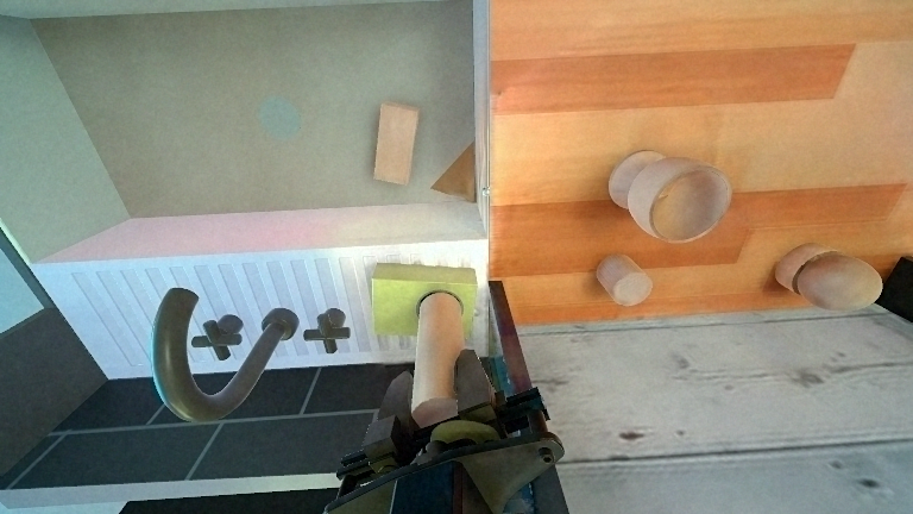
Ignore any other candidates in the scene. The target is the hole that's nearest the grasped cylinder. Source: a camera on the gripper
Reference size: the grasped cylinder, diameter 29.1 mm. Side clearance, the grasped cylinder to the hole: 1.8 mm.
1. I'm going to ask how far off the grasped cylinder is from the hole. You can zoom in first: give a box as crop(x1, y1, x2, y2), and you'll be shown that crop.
crop(330, 230, 550, 450)
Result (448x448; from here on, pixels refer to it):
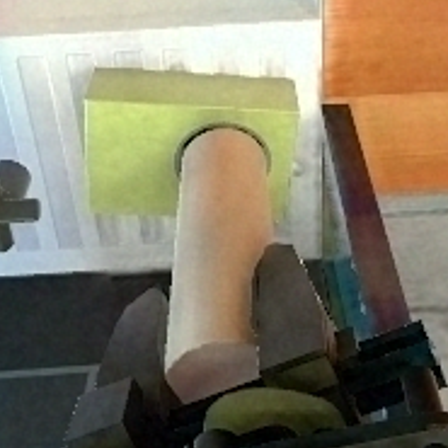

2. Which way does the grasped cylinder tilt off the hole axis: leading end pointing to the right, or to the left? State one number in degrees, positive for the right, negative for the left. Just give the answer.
0

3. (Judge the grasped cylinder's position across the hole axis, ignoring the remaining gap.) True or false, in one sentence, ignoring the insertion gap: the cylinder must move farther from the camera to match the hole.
True, it must move farther from the camera.

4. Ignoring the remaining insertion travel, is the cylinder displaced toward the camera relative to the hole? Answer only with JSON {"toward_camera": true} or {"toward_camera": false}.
{"toward_camera": true}
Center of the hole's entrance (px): [222, 163]
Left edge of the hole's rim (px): [177, 163]
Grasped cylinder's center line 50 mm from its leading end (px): [224, 266]
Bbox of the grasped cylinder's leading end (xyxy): [182, 128, 265, 197]
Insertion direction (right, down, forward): [-0.04, -0.46, 0.89]
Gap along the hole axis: 9.6 mm
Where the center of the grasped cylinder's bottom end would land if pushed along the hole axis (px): [224, 148]
